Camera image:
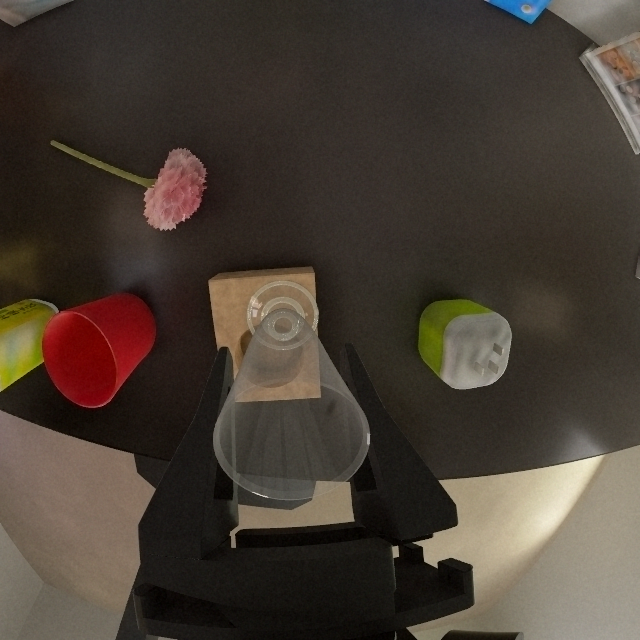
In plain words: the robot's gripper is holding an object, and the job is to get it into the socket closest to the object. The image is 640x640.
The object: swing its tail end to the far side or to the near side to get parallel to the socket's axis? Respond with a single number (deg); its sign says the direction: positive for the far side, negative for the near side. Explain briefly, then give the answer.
If it were straight, the object would be seen about 16° from end-on
It's seen about 15° from end-on
Its tail end leans 16 - 15 = 1° to the near side, so its leading end points to the far side
Answer: 1
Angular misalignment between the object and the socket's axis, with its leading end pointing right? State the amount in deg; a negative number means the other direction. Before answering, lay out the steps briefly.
Leading end at (282, 315)
50 mm back along its center line: (284, 338)
If it were straight, that would be at (279, 339)
The difference has a component of 4.8 px right
At about 1.72 px/mm, that's 4.8 / 1.72 = 2.8 mm
Its tail end leans asin(2.8 / 50) = 3° that way, so its leading end points left
Answer: -3
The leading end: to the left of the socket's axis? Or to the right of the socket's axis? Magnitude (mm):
right, 4.8 mm
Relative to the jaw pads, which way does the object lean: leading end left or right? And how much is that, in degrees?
left, 1°
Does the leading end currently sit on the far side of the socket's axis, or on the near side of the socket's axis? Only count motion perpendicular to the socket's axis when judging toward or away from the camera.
near side
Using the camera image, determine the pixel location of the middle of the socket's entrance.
(269, 357)
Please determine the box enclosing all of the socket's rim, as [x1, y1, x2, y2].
[234, 323, 303, 387]
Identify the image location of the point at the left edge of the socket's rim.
(234, 351)
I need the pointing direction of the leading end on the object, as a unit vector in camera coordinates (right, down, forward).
[-0.13, -0.28, 0.95]
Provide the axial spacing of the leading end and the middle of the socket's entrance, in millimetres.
1.8 mm
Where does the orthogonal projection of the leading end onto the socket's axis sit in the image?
(269, 357)
